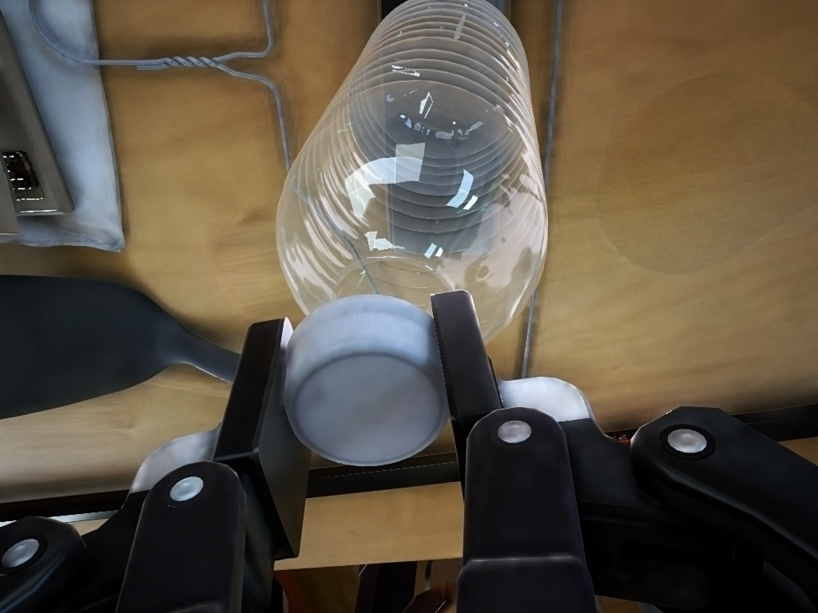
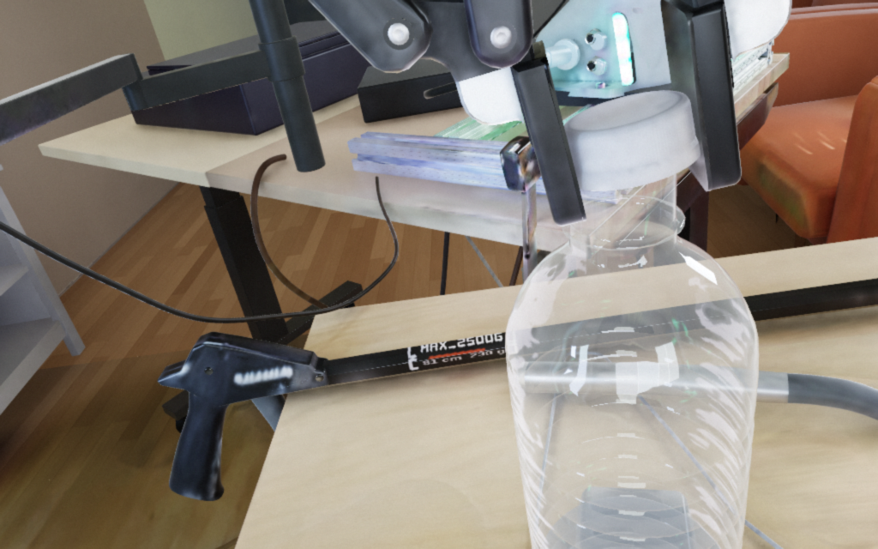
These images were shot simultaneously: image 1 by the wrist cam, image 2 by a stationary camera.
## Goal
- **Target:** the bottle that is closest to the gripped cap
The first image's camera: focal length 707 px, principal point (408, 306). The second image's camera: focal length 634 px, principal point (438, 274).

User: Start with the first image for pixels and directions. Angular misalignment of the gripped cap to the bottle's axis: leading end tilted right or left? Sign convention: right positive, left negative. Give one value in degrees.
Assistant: -9
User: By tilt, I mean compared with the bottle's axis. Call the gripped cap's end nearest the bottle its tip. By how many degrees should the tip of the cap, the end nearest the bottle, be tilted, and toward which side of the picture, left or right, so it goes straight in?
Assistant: 9° to the right
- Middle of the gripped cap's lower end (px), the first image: (368, 362)
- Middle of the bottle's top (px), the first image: (392, 323)
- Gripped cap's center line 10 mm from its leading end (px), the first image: (369, 401)
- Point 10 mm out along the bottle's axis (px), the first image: (386, 356)
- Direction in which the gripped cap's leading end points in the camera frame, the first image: [-0.06, -0.57, 0.82]
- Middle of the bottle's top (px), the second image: (621, 215)
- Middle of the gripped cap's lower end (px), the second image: (632, 164)
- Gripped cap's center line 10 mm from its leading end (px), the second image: (623, 120)
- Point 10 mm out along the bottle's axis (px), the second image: (620, 175)
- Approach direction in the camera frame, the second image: [0.16, 0.87, 0.47]
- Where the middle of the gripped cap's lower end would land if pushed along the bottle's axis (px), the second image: (633, 216)
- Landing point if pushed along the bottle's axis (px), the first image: (378, 321)
